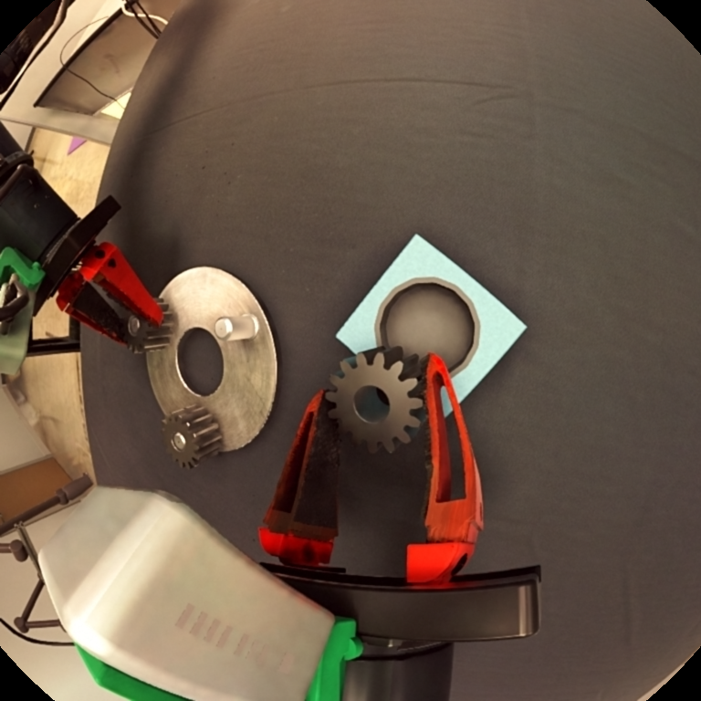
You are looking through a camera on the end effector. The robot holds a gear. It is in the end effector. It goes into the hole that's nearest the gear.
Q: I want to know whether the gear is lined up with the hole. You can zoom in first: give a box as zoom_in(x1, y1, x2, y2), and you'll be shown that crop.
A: zoom_in(190, 230, 530, 570)
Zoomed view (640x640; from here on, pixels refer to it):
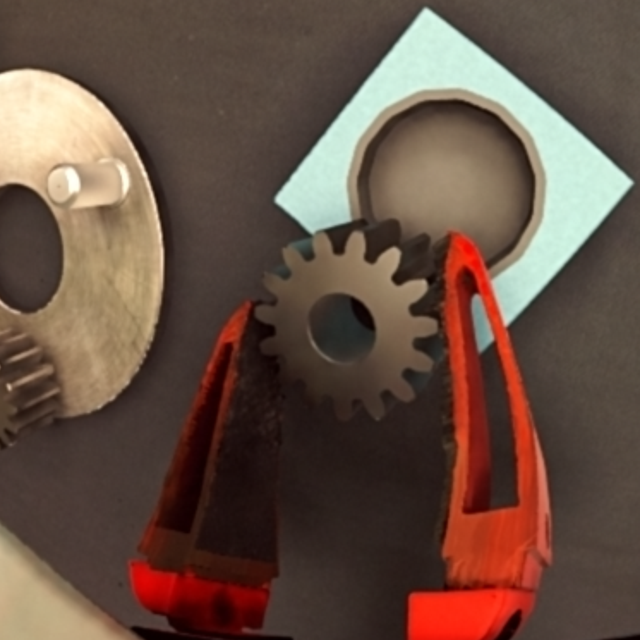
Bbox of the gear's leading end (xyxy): [302, 218, 462, 382]
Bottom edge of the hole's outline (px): [442, 280]
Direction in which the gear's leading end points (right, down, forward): [0.44, -0.11, 0.89]
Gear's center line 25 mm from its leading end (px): [341, 329]

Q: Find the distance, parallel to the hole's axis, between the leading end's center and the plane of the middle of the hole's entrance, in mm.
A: Unclear when looking along the axis: about 0 to 12 mm. A side view would help.
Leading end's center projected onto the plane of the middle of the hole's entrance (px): [384, 297]
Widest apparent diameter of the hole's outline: 181 px
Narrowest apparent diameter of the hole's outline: 177 px

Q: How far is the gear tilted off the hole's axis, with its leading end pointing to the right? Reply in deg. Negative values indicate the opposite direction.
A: +8

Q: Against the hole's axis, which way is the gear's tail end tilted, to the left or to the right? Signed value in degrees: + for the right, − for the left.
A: -8
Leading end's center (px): [379, 302]

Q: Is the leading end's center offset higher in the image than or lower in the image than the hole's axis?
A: Lower
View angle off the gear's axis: 23°
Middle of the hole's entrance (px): [445, 189]
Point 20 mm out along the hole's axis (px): [437, 193]
